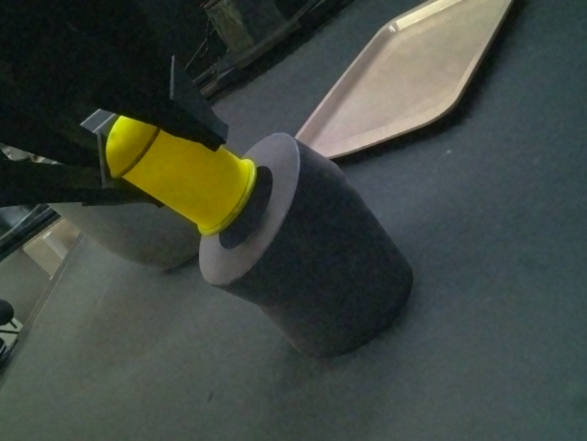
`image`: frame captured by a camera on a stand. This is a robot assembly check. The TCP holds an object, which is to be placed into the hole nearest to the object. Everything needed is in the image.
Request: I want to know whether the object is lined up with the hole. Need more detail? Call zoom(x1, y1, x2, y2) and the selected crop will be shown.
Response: zoom(40, 60, 340, 360)
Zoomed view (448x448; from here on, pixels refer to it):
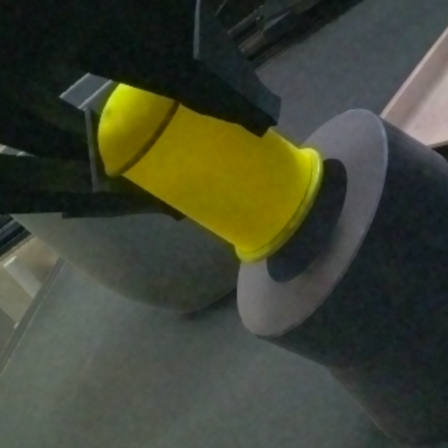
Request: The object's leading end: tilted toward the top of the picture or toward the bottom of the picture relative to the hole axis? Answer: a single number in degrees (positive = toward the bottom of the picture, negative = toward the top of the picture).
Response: 5.9
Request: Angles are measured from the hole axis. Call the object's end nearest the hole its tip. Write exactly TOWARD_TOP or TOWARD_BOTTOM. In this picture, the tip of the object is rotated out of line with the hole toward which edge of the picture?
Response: TOWARD_BOTTOM
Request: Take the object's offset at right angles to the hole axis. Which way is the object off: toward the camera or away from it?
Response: Toward the camera, 2.9 mm.
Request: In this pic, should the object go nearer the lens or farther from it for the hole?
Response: Farther
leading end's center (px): (280, 206)
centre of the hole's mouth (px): (305, 219)
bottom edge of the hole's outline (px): (273, 280)
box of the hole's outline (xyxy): [266, 158, 347, 282]
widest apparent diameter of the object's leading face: 132 px
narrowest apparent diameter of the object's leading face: 52 px
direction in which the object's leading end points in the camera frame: [0.72, 0.50, 0.49]
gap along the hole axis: 9.2 mm
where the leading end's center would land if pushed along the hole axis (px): (309, 221)
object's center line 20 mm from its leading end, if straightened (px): (213, 171)
